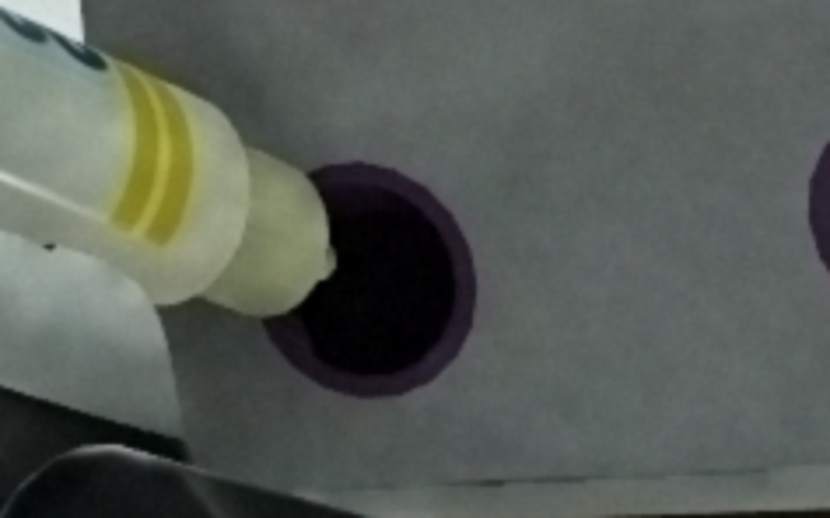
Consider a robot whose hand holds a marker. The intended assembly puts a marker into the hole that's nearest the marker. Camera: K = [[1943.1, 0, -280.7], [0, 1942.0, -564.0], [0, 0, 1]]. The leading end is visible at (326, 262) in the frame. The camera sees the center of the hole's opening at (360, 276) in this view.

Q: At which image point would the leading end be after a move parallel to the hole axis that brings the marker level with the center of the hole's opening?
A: (361, 294)
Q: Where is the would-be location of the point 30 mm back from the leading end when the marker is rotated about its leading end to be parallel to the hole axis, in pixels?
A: (222, 169)
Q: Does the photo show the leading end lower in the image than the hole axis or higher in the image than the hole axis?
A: lower
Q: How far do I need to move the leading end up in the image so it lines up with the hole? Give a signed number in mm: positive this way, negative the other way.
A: 1.4
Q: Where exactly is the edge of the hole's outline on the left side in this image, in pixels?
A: (269, 286)
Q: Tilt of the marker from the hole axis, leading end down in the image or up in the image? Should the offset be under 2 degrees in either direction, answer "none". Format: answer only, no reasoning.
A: down
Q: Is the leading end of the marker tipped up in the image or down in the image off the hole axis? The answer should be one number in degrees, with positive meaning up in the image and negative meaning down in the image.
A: -5
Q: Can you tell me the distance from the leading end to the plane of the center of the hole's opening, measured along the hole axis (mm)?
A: 12.4 mm
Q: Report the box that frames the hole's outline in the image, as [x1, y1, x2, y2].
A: [269, 182, 454, 375]
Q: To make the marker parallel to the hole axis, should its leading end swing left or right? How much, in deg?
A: left, 22 degrees
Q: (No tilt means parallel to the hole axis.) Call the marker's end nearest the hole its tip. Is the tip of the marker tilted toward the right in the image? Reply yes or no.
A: yes
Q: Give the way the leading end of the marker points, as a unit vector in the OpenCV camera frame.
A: [0.75, 0.46, 0.47]
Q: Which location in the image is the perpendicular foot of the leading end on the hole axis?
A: (325, 244)
